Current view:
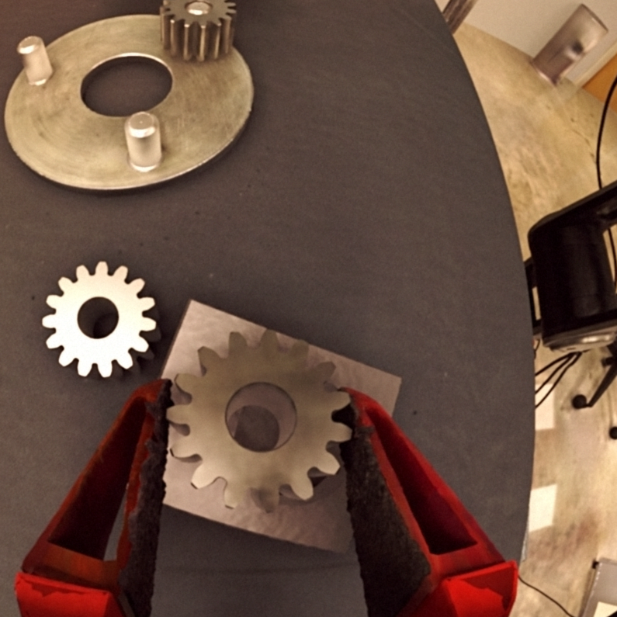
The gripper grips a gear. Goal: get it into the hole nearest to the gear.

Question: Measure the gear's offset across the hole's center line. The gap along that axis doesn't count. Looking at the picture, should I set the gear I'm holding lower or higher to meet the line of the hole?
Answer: lower
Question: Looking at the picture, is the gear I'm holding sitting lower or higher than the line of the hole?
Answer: higher
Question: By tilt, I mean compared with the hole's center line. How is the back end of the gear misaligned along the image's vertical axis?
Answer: Tilted up
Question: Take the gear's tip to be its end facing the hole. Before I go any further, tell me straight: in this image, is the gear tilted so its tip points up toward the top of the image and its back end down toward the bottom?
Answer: No
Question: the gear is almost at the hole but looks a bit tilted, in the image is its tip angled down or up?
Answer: its tip is angled down.
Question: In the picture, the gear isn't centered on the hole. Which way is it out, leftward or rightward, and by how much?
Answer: Leftward, 18 mm
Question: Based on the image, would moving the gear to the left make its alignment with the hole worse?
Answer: Yes
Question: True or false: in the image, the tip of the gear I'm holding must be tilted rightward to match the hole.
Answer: False
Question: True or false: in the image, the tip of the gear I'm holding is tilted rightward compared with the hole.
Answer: True
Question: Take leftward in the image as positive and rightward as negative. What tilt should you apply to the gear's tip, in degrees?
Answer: 5°
